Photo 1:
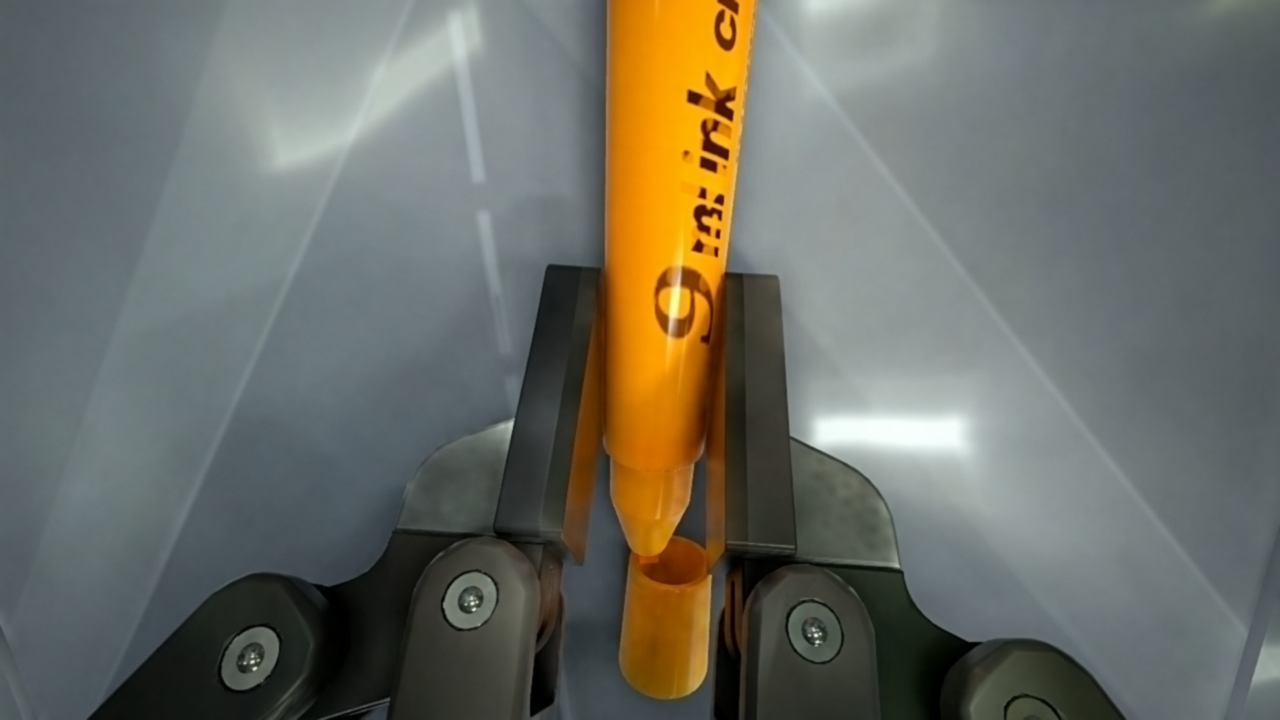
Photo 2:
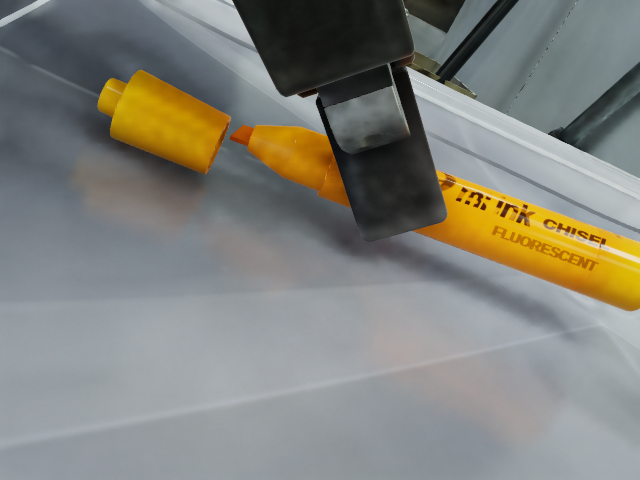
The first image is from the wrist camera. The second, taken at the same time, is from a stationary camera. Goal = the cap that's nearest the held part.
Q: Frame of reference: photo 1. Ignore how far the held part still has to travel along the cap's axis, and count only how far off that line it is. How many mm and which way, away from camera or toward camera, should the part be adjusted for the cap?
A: 3.5 mm away from the camera.

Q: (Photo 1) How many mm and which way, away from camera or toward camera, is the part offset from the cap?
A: 3.5 mm toward the camera.

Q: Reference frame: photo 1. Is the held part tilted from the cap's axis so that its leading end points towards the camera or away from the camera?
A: Away

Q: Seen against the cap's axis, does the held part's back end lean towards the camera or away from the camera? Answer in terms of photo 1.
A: Towards

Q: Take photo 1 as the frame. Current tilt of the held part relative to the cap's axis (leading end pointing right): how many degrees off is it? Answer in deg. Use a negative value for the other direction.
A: 0
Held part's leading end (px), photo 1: [648, 563]
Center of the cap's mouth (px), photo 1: [670, 559]
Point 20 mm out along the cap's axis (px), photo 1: [677, 467]
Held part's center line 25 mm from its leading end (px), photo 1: [655, 448]
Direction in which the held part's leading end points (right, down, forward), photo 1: [-0.05, 0.92, 0.38]
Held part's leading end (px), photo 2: [232, 132]
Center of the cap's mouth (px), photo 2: [218, 146]
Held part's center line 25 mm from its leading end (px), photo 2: [323, 165]
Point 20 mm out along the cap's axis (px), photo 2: [290, 179]
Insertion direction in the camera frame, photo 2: [-0.90, -0.41, -0.12]
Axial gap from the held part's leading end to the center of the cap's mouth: 1.6 mm
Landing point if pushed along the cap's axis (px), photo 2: [226, 129]
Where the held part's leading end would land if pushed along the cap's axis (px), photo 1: [647, 570]

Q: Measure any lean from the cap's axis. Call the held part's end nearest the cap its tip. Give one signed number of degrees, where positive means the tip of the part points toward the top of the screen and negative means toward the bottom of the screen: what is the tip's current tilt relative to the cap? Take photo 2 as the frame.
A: -5
